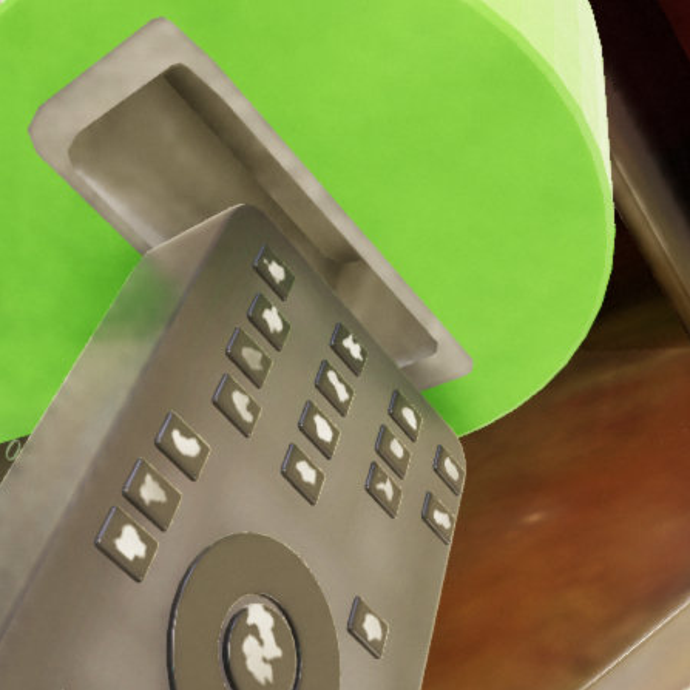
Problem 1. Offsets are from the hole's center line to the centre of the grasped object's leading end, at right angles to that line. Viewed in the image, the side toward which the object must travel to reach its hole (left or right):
Left

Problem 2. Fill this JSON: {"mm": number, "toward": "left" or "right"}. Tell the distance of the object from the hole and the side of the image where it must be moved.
{"mm": 11.9, "toward": "left"}

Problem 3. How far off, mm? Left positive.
-11.9 mm

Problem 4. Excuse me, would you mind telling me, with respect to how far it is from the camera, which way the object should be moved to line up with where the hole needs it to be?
Nearer the camera

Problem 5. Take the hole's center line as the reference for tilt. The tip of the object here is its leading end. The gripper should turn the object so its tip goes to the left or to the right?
So the tip goes to the left.

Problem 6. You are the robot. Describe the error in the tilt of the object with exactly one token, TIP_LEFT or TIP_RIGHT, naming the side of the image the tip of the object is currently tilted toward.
TIP_RIGHT
